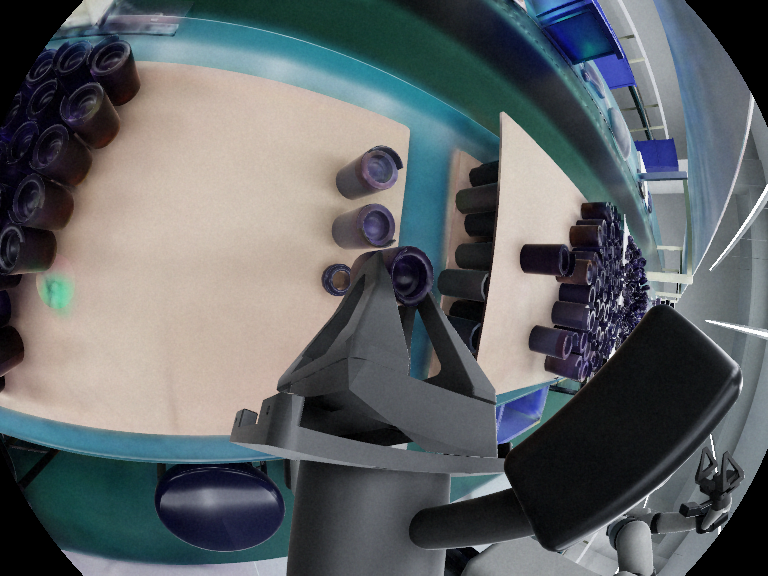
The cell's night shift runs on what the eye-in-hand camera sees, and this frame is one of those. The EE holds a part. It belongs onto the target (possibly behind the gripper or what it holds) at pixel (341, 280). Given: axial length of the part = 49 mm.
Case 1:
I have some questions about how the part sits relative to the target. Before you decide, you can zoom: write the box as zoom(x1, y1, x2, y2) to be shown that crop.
zoom(320, 200, 470, 350)
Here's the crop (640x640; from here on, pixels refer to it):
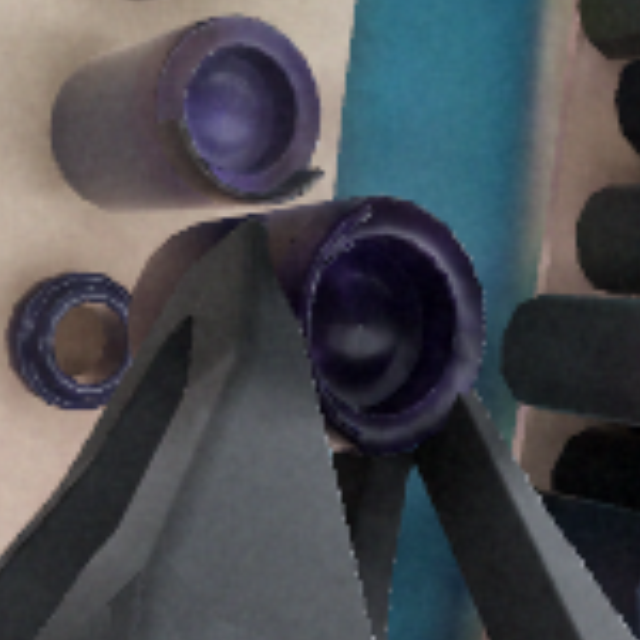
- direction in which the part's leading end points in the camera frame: [-0.47, -0.04, 0.88]
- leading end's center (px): (222, 324)
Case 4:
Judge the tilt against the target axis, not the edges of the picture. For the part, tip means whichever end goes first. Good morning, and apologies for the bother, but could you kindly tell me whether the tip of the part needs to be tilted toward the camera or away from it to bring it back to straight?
Toward
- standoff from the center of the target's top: 41 mm
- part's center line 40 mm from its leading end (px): (371, 325)
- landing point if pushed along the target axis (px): (105, 311)
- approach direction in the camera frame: [-0.53, -0.09, 0.84]
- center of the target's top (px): (92, 343)
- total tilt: 5°
